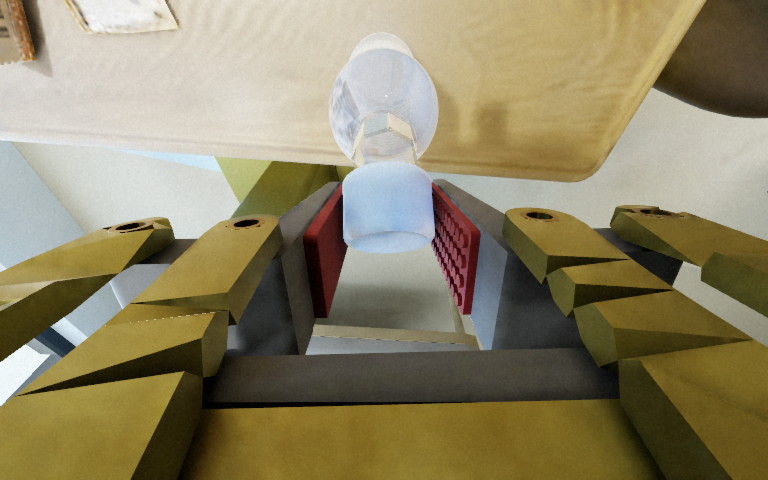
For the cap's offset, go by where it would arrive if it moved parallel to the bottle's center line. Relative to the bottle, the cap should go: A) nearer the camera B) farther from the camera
A
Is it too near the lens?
No
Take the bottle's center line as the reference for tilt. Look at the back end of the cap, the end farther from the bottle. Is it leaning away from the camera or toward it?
Away
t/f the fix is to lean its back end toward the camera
true
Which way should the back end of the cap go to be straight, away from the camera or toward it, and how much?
Toward the camera, 32.9 degrees.
